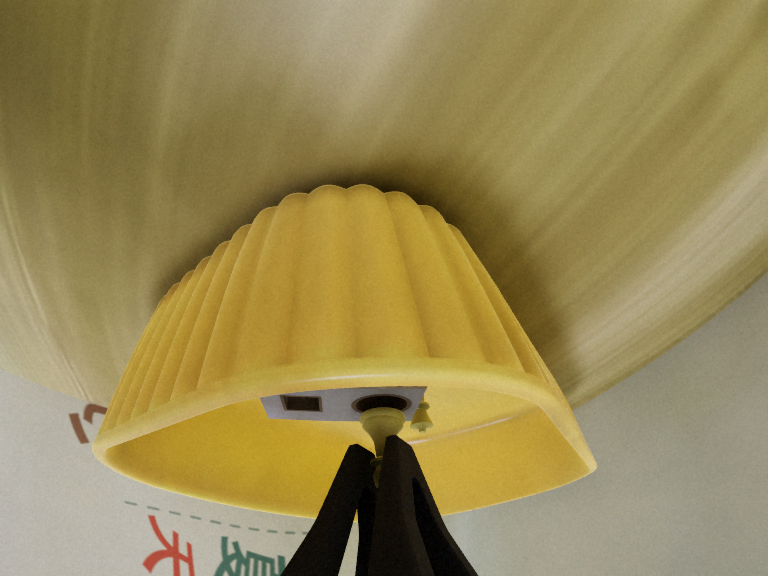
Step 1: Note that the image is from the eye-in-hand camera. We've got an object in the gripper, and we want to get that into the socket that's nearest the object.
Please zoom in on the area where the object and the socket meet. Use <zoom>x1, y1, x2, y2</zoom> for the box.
<zoom>330, 360, 430, 460</zoom>
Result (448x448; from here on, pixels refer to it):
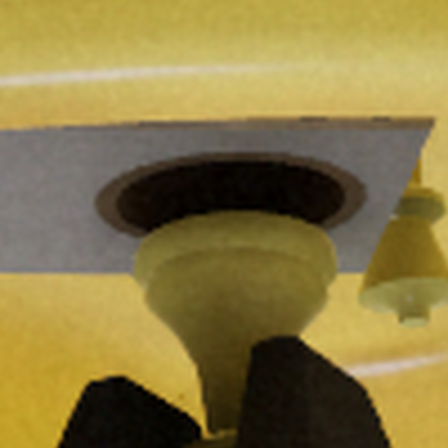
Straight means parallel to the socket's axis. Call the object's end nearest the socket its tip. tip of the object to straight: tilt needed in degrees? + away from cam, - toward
-6°
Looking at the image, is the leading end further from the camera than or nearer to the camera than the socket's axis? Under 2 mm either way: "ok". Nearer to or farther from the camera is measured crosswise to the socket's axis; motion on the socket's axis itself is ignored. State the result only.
Further
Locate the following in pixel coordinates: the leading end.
(234,254)
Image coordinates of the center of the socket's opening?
(230,203)
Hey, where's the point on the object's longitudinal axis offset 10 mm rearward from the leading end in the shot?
(240,362)
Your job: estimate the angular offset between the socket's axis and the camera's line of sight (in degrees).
68 degrees
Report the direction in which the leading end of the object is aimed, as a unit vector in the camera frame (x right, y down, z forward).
[-0.05, -0.70, 0.72]
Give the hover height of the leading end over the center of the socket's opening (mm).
3 mm
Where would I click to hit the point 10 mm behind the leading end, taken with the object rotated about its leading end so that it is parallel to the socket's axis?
(240,366)
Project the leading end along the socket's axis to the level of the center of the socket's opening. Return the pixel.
(233,222)
